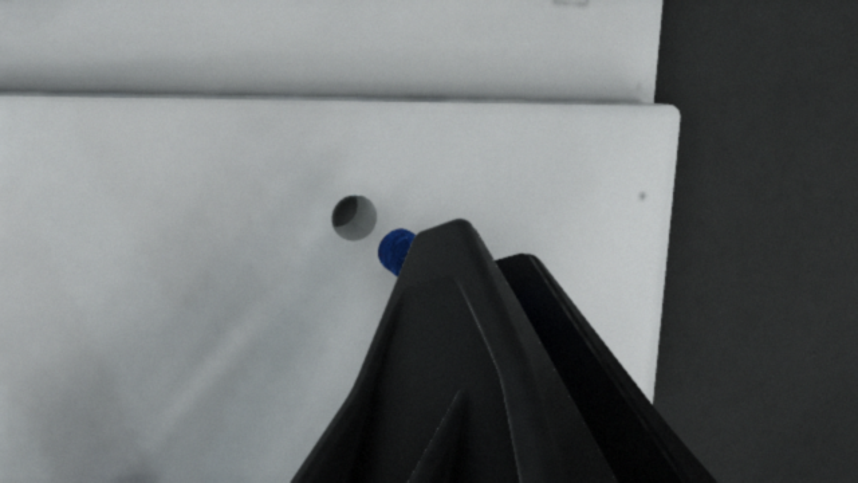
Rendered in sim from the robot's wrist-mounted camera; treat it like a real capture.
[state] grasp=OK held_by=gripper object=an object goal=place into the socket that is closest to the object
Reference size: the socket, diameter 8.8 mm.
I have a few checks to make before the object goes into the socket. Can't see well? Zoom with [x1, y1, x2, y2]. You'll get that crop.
[270, 180, 430, 340]
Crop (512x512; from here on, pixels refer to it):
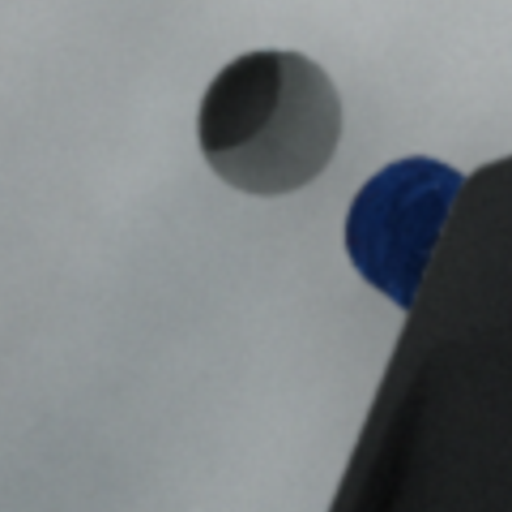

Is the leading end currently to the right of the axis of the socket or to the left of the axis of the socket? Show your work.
Leading end at (405, 221), socket at (271, 122)
Gap along the axis ≈ 14.5 mm
Pushed straight in, it lands at (332, 170)
Its miss has a component of 60.5 px to the right
Scale that way ≈ 15.56 px/mm
Offset = 60.5 / 15.56 = 3.9 mm
Answer: right

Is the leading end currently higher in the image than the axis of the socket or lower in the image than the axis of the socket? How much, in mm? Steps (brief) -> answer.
Leading end at (405, 221), socket at (271, 122)
Gap along the axis ≈ 14.5 mm
Pushed straight in, it lands at (332, 170)
Its miss has a component of 52.5 px toward the bottom of the picture
Scale that way ≈ 15.9 px/mm
Offset = 52.5 / 15.9 = 3.3 mm
Answer: 3.3 mm lower

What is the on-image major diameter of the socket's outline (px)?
147

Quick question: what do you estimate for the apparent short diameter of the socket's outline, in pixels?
138

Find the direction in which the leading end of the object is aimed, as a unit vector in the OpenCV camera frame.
[-0.46, -0.28, 0.85]

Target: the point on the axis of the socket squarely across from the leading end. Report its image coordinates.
(339, 170)
